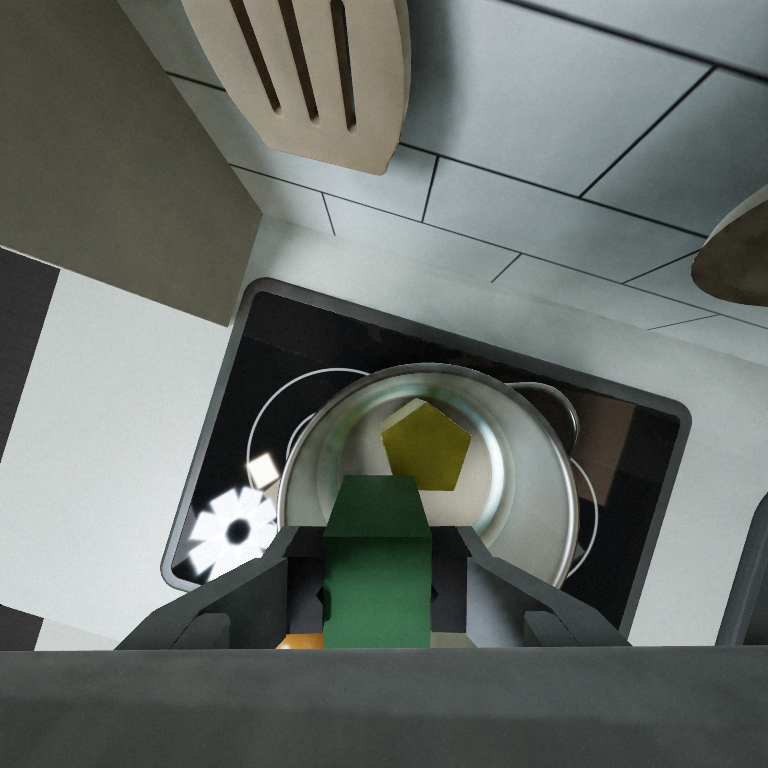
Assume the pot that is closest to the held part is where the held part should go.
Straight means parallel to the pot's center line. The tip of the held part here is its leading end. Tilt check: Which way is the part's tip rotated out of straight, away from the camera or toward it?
The tip is rotated 3° toward the camera.
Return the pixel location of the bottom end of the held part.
[378, 522]
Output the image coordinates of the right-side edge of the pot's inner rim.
[571, 493]
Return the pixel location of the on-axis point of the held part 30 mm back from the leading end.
[377, 586]
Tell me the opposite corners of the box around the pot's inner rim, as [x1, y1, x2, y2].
[283, 370, 572, 659]
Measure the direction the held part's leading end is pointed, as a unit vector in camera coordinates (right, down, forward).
[-0.01, -0.06, 1.00]
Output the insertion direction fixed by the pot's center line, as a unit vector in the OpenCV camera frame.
[0.00, 0.00, 1.00]
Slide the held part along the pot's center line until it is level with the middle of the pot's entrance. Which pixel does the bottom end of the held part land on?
[379, 517]
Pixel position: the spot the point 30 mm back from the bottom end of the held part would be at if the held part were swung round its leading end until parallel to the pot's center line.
[376, 579]
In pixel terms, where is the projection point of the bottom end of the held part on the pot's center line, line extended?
[430, 520]
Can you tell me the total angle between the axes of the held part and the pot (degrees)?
3°
